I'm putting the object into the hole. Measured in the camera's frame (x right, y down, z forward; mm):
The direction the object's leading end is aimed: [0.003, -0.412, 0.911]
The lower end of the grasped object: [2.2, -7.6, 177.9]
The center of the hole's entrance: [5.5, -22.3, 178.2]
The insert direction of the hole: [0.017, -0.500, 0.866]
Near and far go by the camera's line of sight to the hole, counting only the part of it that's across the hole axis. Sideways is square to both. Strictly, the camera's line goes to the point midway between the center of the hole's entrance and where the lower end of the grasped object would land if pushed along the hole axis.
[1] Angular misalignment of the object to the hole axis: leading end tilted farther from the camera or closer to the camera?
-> farther

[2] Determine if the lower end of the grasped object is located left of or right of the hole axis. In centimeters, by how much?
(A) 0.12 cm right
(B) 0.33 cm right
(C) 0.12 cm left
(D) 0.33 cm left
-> D

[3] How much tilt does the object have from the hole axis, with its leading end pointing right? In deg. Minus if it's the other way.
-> -1

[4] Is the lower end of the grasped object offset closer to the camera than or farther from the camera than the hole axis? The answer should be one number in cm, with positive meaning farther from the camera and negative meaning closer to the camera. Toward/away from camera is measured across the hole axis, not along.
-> +1.25
